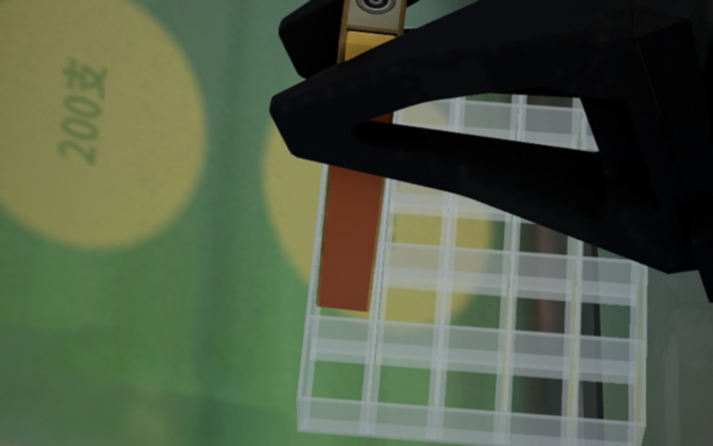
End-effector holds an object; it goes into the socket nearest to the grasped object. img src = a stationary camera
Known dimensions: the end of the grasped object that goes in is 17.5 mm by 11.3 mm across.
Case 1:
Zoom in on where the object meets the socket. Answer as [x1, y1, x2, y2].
[250, 90, 510, 350]
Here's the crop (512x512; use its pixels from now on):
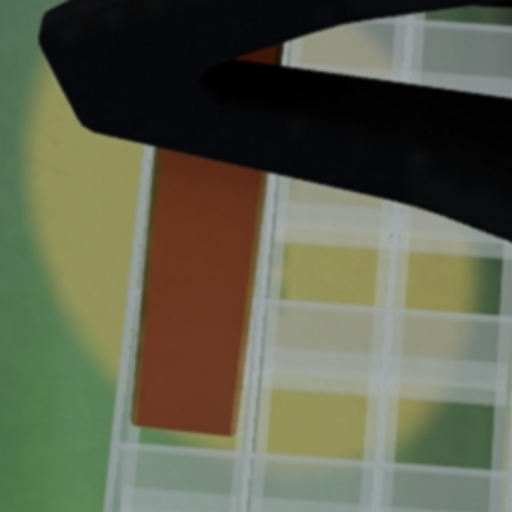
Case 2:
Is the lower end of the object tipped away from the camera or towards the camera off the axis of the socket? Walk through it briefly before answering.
Lower end at (190, 368)
30 mm back along its center line: (209, 190)
If it were straight, that would be at (193, 208)
The difference has a component of 18.7 px away from the camera
At about 8.21 px/mm, that's 18.7 / 8.21 = 2.3 mm
Its top leans asin(2.3 / 30) = 4° that way, so its lower end points towards the camera
So: towards
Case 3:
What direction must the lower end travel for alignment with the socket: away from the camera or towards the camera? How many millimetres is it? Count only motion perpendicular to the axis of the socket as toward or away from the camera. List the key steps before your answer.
Lower end at (190, 368), socket at (189, 371)
Gap along the axis ≈ 1.5 mm
Pushed straight in, it lands at (190, 376)
Its miss has a component of 4.4 px towards the camera
Scale that way ≈ 7.97 px/mm
Offset = 4.4 / 7.97 = 0.6 mm
So: 0.6 mm away
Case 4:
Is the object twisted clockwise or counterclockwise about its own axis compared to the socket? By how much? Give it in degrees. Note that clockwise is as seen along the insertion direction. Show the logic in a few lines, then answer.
Across its lower end, its midline runs from (137, 362) to (243, 374)
Matched to the socket, that would run from (137, 363) to (243, 373)
So it's rolled about 2° clockwise
So: 2° clockwise
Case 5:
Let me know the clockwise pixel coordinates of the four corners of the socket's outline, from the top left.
(135, 296), (255, 304), (245, 448), (122, 440)
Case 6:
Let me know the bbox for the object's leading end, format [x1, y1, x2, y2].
[129, 297, 250, 441]
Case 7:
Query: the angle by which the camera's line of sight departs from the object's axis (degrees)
37
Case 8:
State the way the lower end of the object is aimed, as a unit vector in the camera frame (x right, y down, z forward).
[-0.07, 0.62, 0.79]
